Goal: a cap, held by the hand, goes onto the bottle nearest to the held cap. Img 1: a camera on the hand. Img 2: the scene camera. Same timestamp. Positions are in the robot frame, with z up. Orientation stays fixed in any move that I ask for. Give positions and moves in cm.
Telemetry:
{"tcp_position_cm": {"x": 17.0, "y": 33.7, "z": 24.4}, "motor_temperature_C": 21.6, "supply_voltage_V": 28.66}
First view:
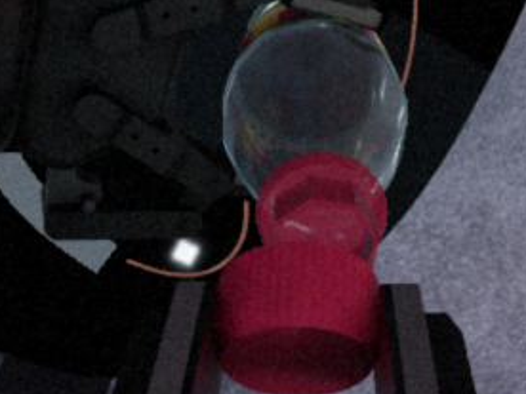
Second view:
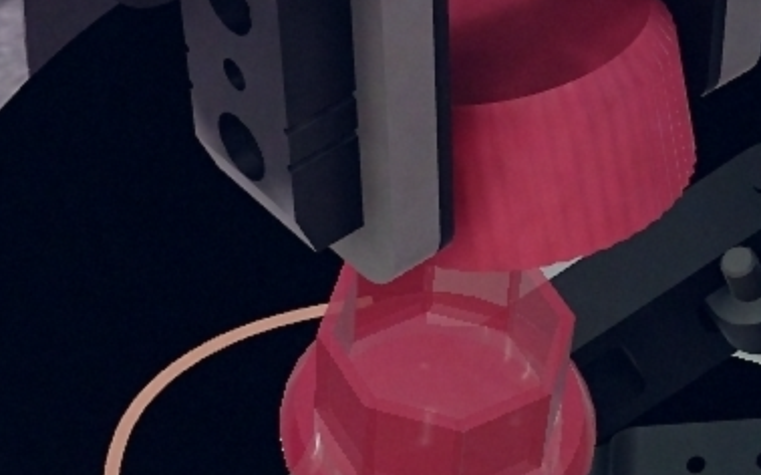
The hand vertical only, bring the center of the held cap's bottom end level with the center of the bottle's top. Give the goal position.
{"x": 17.0, "y": 33.7, "z": 22.3}
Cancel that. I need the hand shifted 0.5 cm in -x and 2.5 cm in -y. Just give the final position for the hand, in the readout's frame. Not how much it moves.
{"x": 16.5, "y": 31.2, "z": 24.4}
